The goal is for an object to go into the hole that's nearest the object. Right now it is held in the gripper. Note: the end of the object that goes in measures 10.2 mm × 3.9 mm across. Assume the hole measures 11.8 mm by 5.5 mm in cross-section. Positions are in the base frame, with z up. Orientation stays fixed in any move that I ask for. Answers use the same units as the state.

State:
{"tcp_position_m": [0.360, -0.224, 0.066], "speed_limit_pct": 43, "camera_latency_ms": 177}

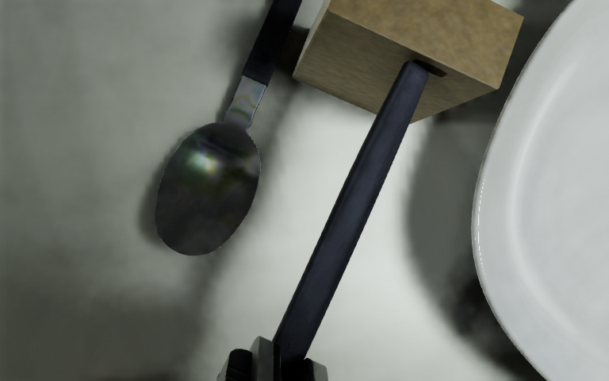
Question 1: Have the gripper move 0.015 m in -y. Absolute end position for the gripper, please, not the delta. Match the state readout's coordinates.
[0.360, -0.239, 0.066]
